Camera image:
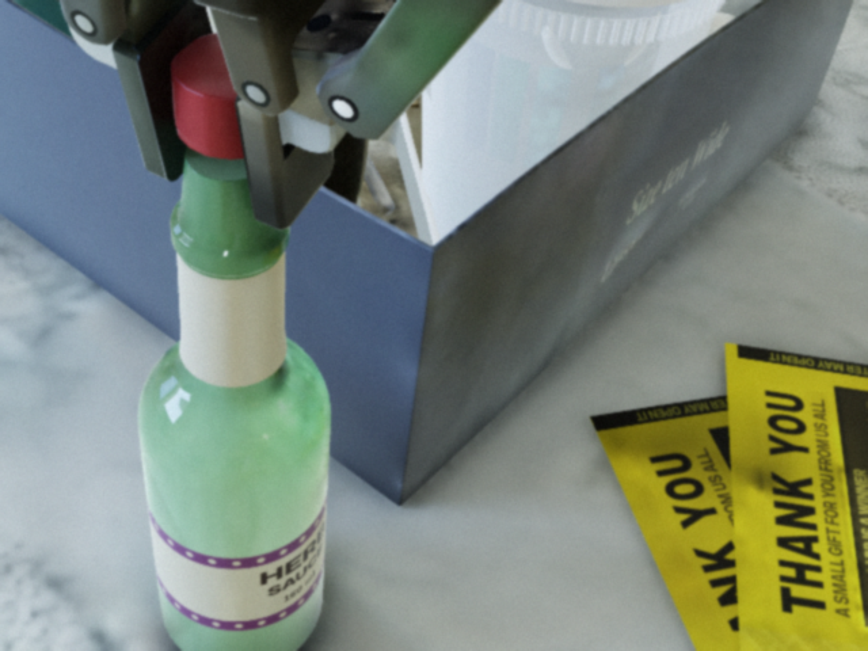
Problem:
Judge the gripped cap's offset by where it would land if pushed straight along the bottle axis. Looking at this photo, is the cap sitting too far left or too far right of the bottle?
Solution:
It's sitting too far right.
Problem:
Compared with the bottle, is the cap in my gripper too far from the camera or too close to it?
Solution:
It's too far from the camera.
